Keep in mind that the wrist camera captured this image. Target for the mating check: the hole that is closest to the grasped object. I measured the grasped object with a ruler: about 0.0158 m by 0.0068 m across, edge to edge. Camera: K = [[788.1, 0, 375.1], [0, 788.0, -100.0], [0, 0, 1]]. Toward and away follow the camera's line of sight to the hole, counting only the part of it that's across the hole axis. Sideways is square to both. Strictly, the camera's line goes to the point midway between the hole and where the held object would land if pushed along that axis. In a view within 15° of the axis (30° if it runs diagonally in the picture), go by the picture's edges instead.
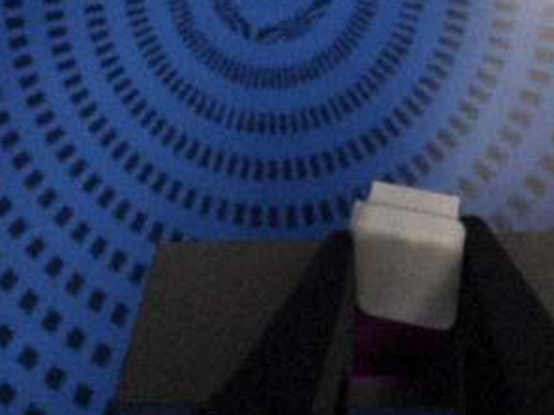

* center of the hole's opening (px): x=380, y=345
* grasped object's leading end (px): x=408, y=300
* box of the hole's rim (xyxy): [323, 316, 438, 376]
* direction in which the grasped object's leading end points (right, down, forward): [0.01, 0.78, 0.63]
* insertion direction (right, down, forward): [0.20, 0.74, 0.64]
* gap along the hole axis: 8.7 mm
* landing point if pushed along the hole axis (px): x=418, y=325
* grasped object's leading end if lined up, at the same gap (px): x=368, y=321
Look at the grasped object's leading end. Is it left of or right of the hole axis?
right
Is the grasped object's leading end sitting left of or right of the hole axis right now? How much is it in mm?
right, 6.2 mm
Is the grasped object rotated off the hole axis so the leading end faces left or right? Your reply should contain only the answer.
left
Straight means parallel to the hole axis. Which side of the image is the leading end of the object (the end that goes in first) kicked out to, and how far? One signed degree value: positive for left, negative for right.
11°
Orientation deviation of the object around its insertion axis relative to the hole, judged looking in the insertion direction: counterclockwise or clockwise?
clockwise
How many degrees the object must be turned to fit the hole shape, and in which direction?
8° counterclockwise
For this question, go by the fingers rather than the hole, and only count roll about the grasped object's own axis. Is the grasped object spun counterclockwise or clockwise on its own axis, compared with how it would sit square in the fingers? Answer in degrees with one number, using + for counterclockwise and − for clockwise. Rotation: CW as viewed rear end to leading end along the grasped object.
-10
